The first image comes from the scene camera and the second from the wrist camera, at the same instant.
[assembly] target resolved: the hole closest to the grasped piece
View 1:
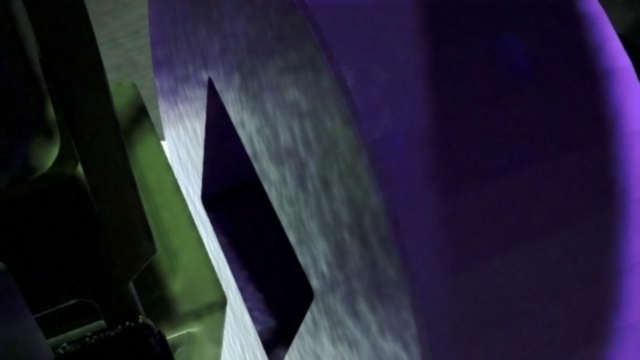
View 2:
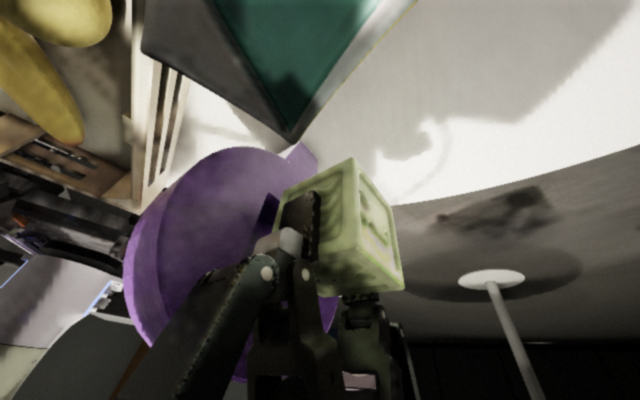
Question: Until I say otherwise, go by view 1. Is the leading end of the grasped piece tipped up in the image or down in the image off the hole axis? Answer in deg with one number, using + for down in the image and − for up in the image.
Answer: -1

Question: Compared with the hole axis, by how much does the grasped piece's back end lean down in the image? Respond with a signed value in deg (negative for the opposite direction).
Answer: 1

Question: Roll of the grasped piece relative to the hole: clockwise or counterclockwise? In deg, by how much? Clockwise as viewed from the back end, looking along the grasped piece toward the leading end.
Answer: Counterclockwise, 2°

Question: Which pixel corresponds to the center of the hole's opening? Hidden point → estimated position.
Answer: [244, 236]

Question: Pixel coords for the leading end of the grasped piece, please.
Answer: [180, 244]

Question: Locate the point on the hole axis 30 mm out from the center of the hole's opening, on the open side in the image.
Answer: [114, 279]

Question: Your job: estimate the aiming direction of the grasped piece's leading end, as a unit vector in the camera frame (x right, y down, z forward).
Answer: [0.88, -0.28, 0.37]

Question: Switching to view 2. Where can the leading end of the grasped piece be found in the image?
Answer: [302, 243]

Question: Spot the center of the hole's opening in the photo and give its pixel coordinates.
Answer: [285, 243]

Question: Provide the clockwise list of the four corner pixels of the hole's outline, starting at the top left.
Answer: [268, 191], [314, 229], [303, 296], [238, 265]

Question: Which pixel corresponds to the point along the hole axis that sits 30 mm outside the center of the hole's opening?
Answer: [319, 233]

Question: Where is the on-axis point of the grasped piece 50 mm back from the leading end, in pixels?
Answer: [372, 223]

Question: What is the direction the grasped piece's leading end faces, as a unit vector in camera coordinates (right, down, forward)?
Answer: [-0.80, 0.32, 0.51]

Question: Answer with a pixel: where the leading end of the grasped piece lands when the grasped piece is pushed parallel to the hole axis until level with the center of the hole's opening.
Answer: [286, 247]

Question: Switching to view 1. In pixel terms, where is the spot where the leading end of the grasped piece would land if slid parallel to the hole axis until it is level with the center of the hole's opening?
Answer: [242, 224]
